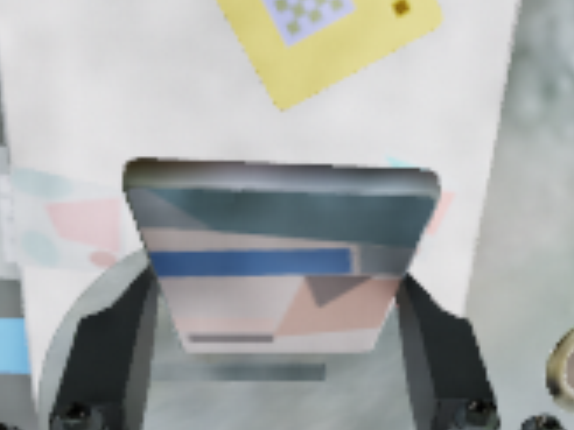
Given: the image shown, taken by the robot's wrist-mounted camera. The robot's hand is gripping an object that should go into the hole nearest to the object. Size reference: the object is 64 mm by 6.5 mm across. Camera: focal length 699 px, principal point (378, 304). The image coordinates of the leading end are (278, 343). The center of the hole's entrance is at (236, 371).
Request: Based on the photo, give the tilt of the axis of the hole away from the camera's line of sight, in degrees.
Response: 26 degrees
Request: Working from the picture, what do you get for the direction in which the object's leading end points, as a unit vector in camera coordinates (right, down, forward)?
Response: [-0.15, 0.36, 0.92]
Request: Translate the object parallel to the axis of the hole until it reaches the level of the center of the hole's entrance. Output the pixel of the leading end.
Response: (278, 373)
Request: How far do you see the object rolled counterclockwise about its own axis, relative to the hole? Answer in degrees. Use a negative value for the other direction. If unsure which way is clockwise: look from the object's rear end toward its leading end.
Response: 1
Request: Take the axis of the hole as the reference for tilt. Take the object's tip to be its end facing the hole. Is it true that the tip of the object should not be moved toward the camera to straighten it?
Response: No
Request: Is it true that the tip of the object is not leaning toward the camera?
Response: Yes
